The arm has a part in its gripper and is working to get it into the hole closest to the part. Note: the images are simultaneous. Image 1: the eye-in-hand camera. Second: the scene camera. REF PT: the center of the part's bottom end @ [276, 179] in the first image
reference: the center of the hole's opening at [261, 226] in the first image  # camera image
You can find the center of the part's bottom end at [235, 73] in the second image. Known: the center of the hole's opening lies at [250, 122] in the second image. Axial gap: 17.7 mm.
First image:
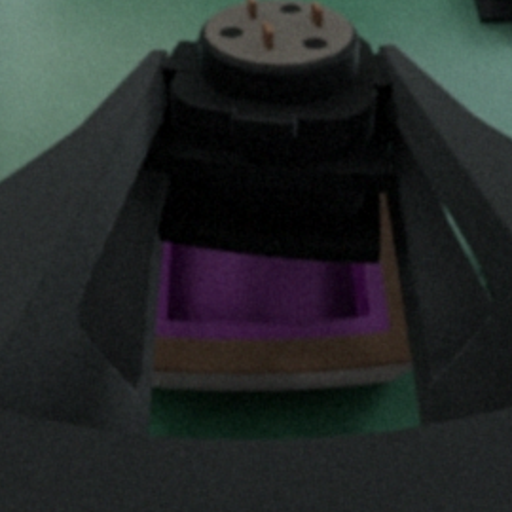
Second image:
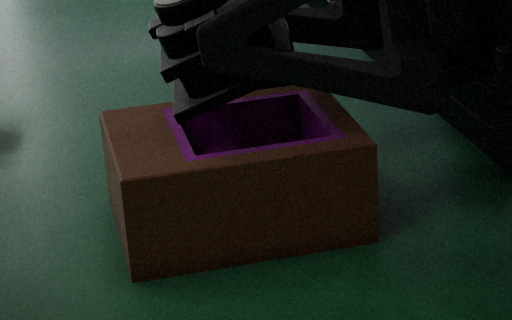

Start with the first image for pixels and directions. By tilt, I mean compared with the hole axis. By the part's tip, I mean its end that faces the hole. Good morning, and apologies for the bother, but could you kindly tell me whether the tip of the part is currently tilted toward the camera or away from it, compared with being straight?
Toward
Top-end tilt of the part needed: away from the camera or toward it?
The top end needs tilting 21.7° toward the camera.
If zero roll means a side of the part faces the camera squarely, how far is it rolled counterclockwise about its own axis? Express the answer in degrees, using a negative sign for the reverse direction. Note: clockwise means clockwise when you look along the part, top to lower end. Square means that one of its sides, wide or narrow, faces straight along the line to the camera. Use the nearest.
-7.1
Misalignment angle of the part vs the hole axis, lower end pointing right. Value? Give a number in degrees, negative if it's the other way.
2.9
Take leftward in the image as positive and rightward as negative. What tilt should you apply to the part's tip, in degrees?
2.9°
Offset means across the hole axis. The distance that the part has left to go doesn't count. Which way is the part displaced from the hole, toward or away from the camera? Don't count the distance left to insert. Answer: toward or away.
away
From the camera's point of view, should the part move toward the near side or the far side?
Toward the near side.
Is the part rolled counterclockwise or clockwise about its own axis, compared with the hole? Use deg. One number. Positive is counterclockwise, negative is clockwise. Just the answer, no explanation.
-10.4
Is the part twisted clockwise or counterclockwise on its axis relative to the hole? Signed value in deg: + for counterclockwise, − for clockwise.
-10.4
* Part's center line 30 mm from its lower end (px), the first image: [278, 55]
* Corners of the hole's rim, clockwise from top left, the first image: [171, 140], [347, 139], [370, 316], [156, 319]
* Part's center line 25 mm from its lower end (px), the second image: [203, 11]
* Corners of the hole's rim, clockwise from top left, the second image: [173, 111], [298, 94], [332, 135], [195, 155]
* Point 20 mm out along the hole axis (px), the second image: [246, 68]
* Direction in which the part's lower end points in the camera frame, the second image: [0.41, 0.79, 0.45]
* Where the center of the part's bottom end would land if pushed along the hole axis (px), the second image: [238, 121]
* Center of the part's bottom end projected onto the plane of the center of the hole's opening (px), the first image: [273, 213]
